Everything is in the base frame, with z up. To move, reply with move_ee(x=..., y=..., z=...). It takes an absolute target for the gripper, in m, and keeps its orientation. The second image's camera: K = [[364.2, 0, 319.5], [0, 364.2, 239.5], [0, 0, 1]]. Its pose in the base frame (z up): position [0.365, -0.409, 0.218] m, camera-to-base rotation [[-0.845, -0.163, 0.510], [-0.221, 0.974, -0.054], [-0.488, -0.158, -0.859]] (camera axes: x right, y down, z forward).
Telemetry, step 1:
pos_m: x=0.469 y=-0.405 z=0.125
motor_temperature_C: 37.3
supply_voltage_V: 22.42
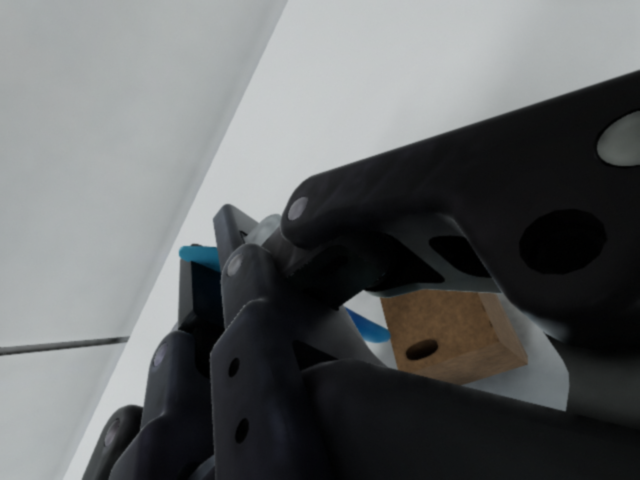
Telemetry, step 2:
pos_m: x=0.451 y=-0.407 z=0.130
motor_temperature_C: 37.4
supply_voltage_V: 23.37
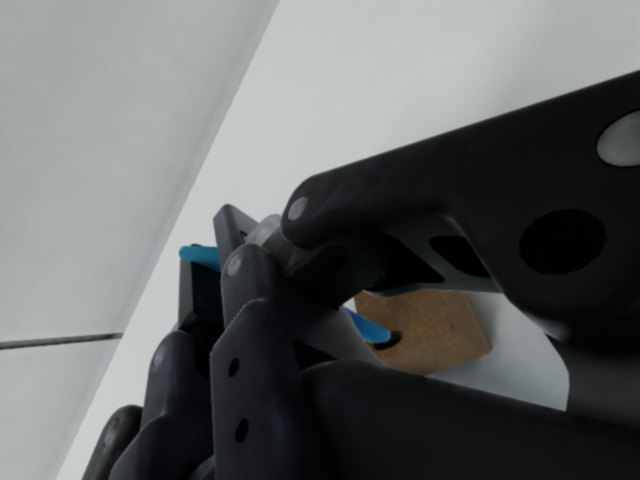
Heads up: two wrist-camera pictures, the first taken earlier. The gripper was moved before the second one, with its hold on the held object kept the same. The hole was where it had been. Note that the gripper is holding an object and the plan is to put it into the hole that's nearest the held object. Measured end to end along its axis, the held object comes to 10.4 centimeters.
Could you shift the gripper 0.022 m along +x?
move_ee(x=0.473, y=-0.407, z=0.130)

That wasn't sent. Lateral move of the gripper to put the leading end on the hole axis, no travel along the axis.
move_ee(x=0.457, y=-0.407, z=0.128)
